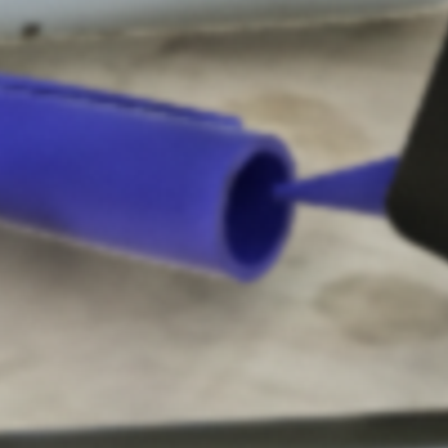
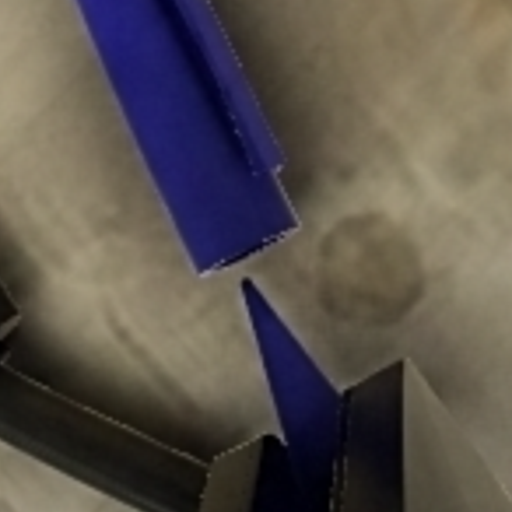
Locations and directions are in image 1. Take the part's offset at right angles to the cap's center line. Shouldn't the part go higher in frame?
No

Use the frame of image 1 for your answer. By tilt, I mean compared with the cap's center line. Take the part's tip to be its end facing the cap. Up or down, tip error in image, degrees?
Down 12°

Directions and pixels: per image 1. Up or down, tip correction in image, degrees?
Up 12°

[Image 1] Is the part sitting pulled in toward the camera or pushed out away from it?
Pulled in toward the camera, 1.9 mm.
